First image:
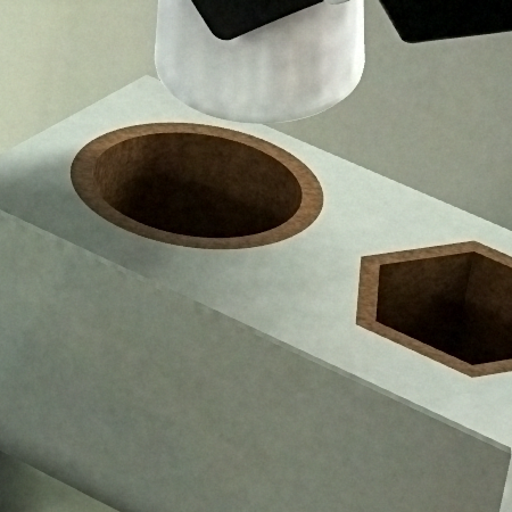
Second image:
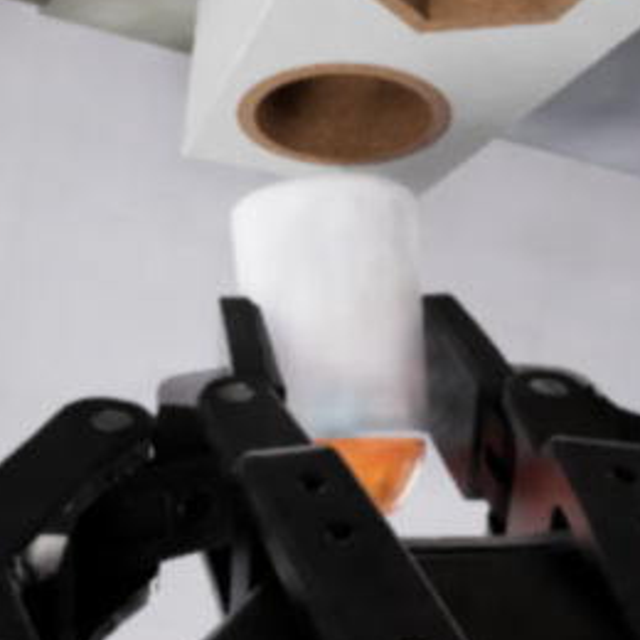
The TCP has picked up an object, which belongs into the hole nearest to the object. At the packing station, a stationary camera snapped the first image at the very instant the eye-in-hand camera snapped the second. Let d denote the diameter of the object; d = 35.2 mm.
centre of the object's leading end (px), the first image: (259, 71)
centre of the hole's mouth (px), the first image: (197, 183)
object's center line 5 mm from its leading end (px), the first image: (259, 46)
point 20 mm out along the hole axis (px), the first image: (211, 80)
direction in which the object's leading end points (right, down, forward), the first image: [0.01, 0.78, 0.62]
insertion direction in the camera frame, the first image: [-0.10, 0.84, 0.54]
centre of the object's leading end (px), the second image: (321, 202)
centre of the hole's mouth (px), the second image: (341, 120)
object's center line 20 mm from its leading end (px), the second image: (329, 302)
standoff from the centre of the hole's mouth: 22 mm
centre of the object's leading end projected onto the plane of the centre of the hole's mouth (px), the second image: (327, 101)
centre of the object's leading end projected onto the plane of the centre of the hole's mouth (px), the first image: (242, 184)
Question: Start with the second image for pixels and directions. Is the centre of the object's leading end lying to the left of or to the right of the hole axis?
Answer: left
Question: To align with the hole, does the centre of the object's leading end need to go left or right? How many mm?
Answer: right, 3 mm
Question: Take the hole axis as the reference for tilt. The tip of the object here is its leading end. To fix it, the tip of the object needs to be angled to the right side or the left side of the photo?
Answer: It needs to be angled to the right side.
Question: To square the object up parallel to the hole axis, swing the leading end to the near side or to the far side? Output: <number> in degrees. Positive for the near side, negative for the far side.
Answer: -5
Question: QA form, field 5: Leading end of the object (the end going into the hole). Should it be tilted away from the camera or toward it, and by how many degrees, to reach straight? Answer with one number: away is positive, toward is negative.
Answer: 5°
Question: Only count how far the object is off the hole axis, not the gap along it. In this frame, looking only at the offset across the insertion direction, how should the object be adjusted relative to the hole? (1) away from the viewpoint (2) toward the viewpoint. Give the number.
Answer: 1
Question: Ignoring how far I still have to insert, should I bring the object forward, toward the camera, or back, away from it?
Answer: I should bring it back.
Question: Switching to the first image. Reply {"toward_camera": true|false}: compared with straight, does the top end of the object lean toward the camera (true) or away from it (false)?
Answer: {"toward_camera": true}
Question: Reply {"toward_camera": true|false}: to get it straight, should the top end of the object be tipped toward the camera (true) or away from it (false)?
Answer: {"toward_camera": false}
